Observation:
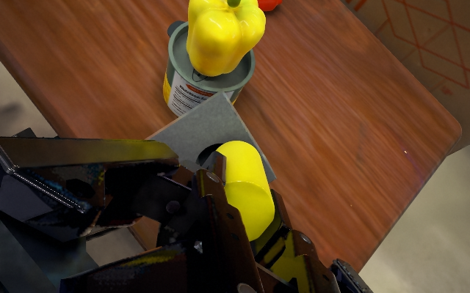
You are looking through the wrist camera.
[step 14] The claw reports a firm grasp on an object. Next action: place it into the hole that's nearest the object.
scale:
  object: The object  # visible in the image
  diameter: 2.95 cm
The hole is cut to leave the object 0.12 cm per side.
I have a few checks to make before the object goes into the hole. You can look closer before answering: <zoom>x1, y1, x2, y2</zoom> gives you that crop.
<zoom>170, 90, 320, 240</zoom>
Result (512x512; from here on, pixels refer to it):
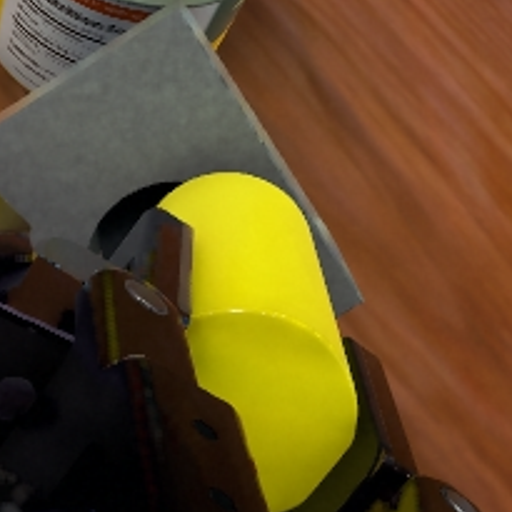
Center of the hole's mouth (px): (176, 270)
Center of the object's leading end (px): (226, 253)
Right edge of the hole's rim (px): (267, 266)
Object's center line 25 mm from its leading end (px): (230, 312)
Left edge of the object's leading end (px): (140, 257)
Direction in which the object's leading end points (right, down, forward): [-0.02, -0.30, 0.95]
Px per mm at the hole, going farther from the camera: 5.5
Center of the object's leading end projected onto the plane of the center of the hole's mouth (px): (226, 249)
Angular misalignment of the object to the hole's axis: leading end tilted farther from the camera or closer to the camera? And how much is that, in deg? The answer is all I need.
5 degrees closer
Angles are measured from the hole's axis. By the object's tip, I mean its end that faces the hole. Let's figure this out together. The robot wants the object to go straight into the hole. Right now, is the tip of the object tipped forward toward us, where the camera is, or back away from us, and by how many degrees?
Forward toward us, 5 degrees.
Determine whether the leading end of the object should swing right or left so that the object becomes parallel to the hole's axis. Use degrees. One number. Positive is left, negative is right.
1
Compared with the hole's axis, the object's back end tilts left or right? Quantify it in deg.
1 degree left
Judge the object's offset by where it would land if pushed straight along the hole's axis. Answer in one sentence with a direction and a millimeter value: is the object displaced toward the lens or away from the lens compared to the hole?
It is displaced 3.4 mm toward the lens.
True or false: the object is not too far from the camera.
True
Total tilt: 5 degrees
